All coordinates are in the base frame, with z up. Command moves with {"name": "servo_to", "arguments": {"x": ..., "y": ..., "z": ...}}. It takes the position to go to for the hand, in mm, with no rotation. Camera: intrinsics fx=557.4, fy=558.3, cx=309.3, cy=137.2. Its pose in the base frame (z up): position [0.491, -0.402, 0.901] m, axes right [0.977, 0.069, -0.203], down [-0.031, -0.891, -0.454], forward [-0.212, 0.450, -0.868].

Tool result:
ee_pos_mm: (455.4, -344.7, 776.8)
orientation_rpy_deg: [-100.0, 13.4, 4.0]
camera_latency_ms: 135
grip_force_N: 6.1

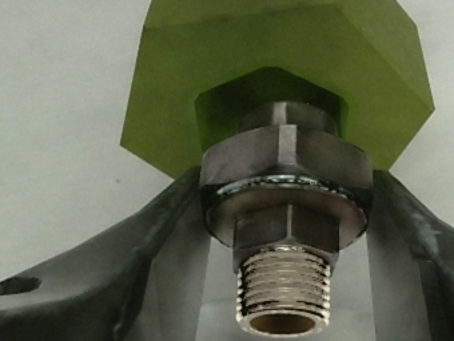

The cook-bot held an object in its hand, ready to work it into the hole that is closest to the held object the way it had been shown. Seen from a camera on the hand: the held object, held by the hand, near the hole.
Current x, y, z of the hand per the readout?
(455.4, -344.7, 776.8)

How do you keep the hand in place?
{"name": "servo_to", "arguments": {"x": 455.4, "y": -344.7, "z": 776.8}}

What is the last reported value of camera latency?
135 ms
